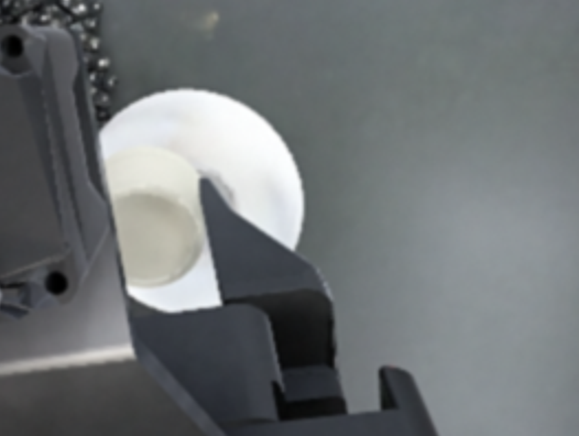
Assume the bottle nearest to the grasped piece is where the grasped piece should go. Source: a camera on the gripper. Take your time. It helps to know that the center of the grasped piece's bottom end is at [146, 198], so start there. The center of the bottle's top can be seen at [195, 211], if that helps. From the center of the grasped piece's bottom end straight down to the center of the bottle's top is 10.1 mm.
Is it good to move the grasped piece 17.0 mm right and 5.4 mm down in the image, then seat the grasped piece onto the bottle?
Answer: No. Tilt the grasped piece's rear end 22° up in the image, pivoting on its leading end. Then make that move, and push it straight on.

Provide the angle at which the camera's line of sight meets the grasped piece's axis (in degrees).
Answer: 29°

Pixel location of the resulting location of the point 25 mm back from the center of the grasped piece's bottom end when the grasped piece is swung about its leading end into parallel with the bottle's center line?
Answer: [143, 207]

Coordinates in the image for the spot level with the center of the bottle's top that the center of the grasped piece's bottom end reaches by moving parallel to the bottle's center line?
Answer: [148, 195]
